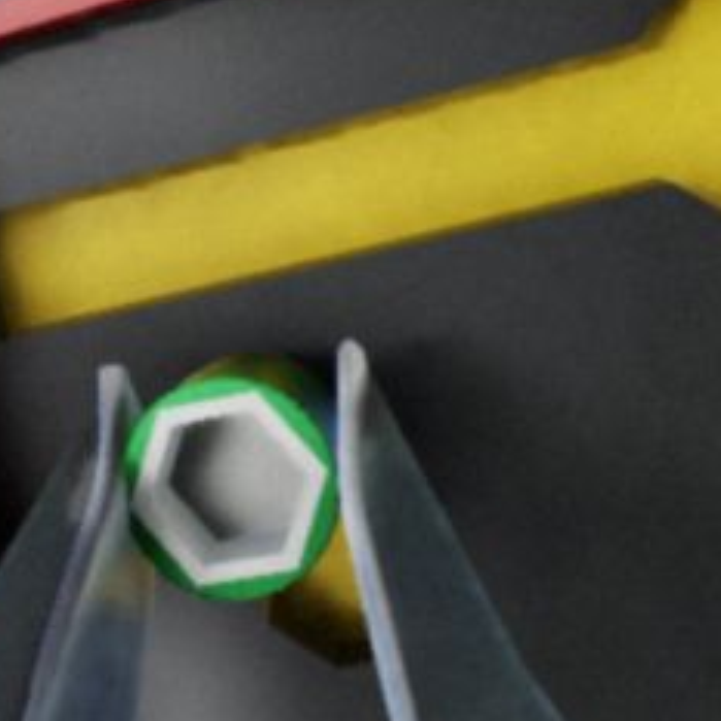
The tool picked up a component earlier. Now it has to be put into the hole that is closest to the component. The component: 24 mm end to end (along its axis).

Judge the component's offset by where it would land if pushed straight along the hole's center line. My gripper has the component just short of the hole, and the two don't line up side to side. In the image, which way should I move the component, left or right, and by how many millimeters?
Right, 13.1 mm
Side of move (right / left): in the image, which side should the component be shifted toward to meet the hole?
Right
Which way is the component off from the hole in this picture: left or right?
left
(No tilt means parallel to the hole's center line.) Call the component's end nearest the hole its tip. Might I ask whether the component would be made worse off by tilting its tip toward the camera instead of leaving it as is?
No
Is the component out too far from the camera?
No
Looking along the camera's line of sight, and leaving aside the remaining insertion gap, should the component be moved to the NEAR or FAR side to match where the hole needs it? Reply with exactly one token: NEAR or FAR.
FAR
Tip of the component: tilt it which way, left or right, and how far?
3° to the left
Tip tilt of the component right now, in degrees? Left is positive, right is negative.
-3°
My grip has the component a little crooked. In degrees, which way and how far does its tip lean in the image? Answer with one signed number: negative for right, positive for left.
-3°
